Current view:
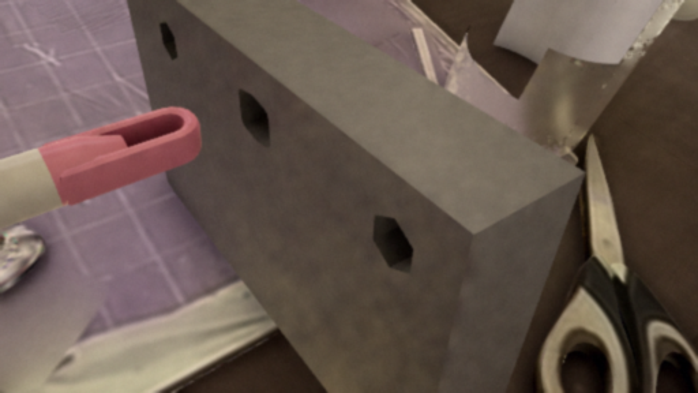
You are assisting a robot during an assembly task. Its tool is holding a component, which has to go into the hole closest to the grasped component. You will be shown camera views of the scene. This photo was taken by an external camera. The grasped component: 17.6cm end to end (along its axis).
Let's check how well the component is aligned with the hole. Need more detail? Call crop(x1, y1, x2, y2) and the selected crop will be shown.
crop(0, 0, 330, 330)
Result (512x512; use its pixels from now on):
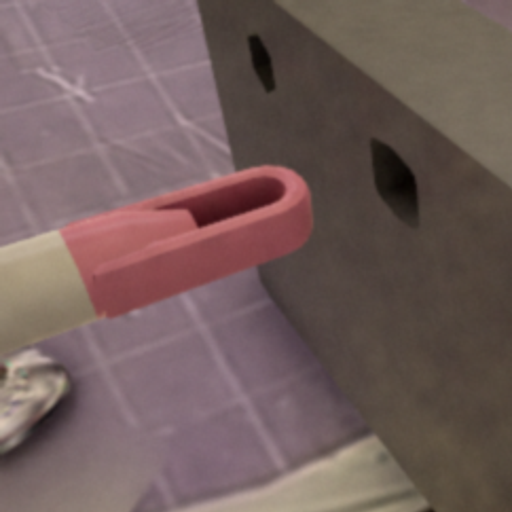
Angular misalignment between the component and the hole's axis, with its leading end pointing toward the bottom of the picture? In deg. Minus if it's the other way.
-0.4
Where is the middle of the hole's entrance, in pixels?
(394, 183)
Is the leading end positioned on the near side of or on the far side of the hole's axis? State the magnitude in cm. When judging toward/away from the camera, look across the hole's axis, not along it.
0.07 cm to the near side
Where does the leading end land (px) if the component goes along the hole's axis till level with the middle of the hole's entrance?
(391, 170)
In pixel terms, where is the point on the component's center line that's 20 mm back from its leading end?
(174, 242)
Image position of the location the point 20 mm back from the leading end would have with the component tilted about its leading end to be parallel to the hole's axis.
(174, 241)
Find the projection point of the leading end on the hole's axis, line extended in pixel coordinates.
(311, 211)
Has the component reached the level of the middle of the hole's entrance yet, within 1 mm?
No
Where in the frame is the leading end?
(307, 198)
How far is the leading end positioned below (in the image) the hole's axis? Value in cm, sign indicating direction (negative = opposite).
-0.21
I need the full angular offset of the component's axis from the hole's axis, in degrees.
0.4
